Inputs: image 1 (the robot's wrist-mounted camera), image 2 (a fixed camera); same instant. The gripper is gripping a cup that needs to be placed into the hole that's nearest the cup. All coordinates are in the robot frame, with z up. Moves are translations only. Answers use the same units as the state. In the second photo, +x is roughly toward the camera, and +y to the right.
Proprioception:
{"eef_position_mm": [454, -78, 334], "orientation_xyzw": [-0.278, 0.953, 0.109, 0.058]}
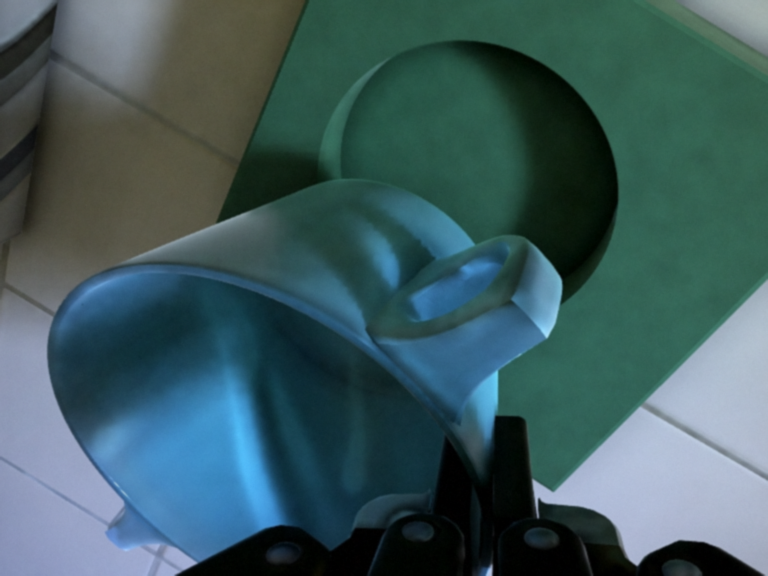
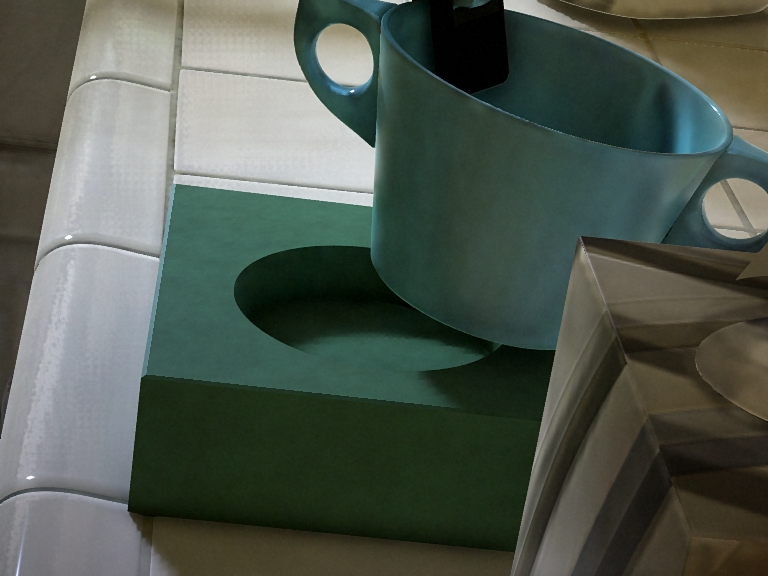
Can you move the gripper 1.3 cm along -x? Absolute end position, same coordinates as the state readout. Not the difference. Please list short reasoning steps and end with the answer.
Now at [454, -78, 334]
Move by [-13, 0, 0]
x: 454 - 13 = 441
y: -78 + 0 = -78
z: 334 + 0 = 334
Final answer: [441, -78, 334]
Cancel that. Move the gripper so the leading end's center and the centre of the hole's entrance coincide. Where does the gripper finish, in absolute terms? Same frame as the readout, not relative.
[449, -108, 324]
